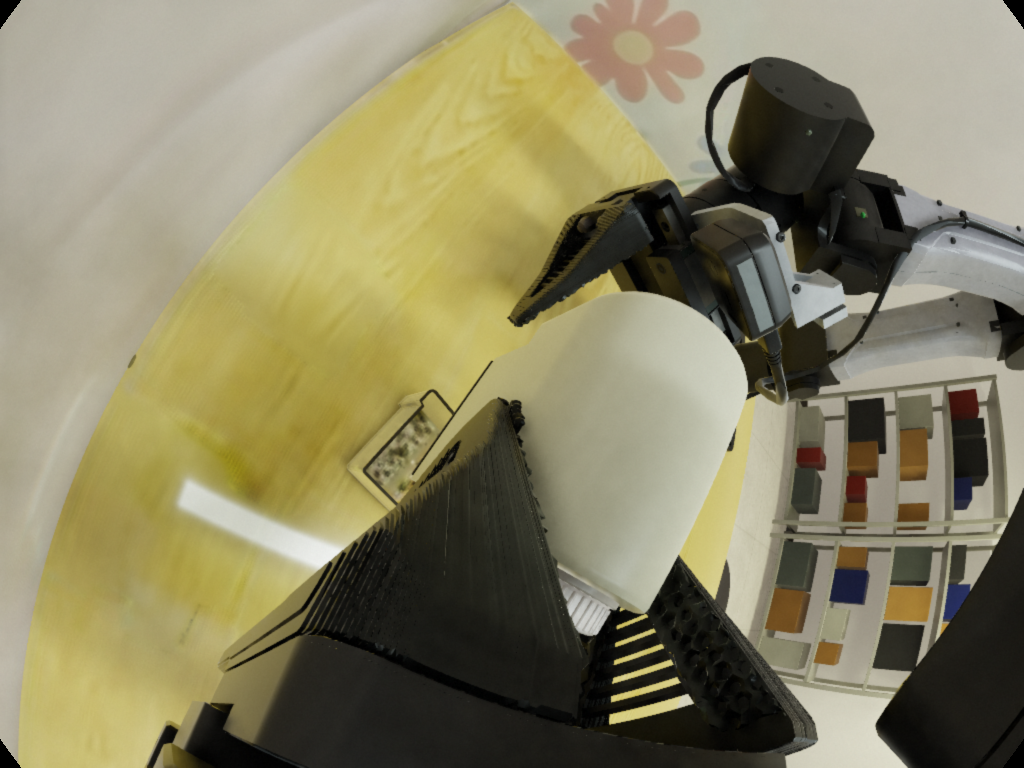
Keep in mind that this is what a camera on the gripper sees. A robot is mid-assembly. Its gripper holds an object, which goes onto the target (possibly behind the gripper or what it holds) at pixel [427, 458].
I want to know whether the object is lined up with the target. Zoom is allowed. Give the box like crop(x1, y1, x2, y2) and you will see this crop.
crop(80, 150, 690, 760)
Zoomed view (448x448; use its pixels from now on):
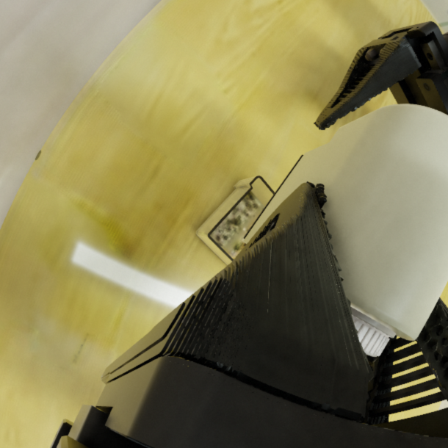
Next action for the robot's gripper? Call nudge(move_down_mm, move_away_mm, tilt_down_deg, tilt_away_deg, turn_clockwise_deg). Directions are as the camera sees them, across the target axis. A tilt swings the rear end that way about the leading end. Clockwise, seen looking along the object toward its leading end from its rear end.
nudge(3.0, 8.8, -1, 13, 9)
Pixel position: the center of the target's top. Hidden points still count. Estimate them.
(255, 226)
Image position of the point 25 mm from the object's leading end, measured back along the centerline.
(340, 229)
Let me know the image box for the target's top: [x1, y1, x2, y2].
[203, 172, 299, 280]
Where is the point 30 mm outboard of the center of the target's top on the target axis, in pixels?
(278, 229)
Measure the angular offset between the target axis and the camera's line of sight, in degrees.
27°
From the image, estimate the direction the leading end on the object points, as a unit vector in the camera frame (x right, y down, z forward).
[-0.42, 0.12, 0.90]
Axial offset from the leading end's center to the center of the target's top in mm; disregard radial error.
75.9 mm
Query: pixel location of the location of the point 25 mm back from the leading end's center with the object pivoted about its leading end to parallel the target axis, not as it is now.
(351, 228)
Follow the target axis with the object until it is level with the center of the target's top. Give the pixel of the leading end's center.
(244, 221)
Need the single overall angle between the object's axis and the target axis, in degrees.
13°
